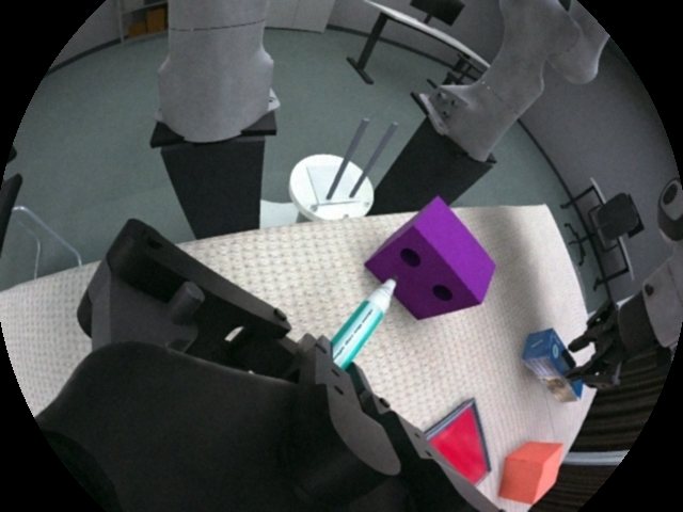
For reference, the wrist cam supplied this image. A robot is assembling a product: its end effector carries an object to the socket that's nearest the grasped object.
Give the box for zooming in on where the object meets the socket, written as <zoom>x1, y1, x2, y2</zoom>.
<zoom>350, 230, 460, 340</zoom>
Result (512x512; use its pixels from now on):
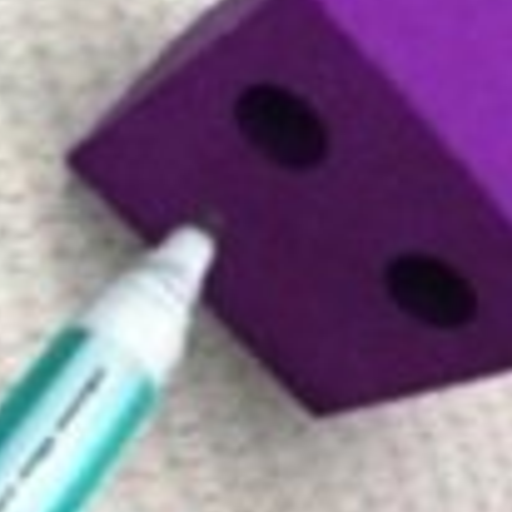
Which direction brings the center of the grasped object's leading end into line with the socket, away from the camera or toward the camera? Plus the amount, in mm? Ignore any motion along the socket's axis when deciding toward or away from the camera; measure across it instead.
Away, 5.0 mm
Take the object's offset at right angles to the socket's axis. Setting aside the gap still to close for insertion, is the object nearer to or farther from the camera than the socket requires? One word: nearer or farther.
nearer
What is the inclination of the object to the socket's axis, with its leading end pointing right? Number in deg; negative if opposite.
-2
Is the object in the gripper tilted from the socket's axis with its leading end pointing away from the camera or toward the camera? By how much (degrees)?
Away, 10°
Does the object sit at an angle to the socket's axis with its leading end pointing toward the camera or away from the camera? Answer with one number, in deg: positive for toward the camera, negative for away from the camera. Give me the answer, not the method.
-10
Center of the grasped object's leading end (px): [214, 214]
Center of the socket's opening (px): [280, 128]
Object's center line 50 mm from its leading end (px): [48, 444]
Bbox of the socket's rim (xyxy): [233, 83, 329, 170]
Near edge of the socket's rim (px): [302, 98]
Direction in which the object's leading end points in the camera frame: [0.56, -0.53, 0.64]
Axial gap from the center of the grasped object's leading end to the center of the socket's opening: 26.2 mm
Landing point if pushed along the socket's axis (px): [292, 112]
